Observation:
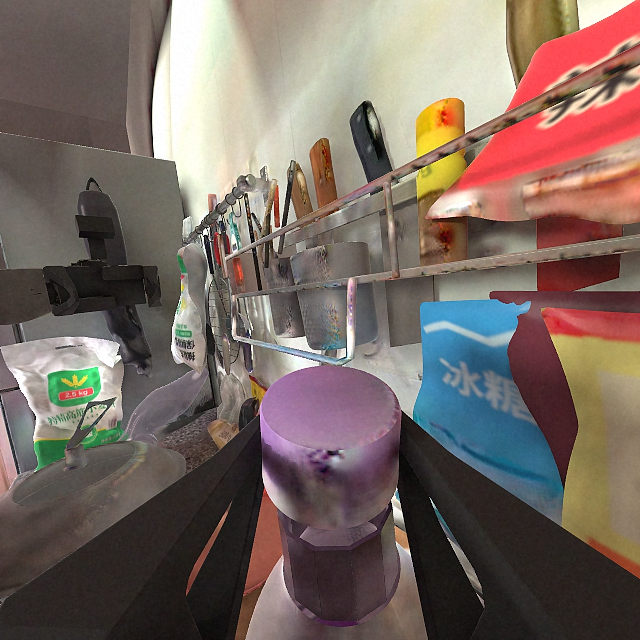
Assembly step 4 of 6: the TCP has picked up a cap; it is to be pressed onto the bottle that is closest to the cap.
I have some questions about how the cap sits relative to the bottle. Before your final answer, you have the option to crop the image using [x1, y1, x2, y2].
[170, 290, 460, 580]
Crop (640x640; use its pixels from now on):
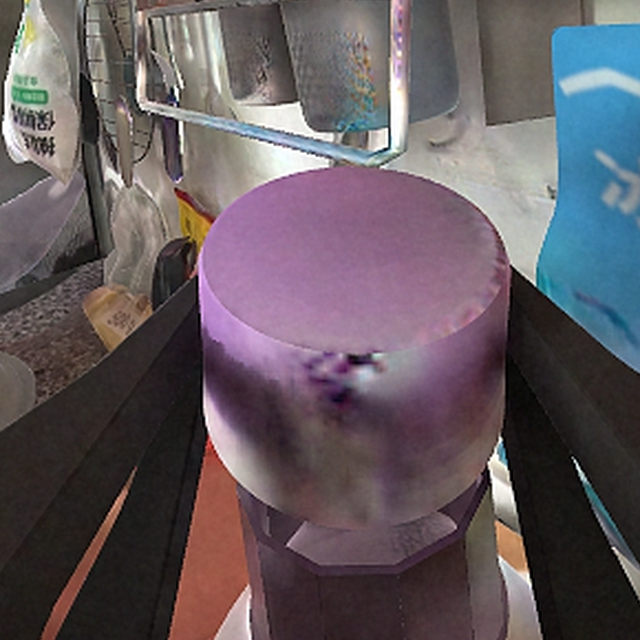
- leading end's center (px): (352, 377)
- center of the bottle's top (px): (362, 458)
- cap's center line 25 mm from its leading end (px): (352, 251)
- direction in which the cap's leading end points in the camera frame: [0.01, 0.94, 0.33]
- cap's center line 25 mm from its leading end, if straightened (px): (336, 235)
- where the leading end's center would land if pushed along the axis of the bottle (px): (361, 457)
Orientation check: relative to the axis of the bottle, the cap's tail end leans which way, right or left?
right
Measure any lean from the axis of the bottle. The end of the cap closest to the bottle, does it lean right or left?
It leans left.
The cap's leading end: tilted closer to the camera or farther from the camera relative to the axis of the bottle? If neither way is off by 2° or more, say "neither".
farther
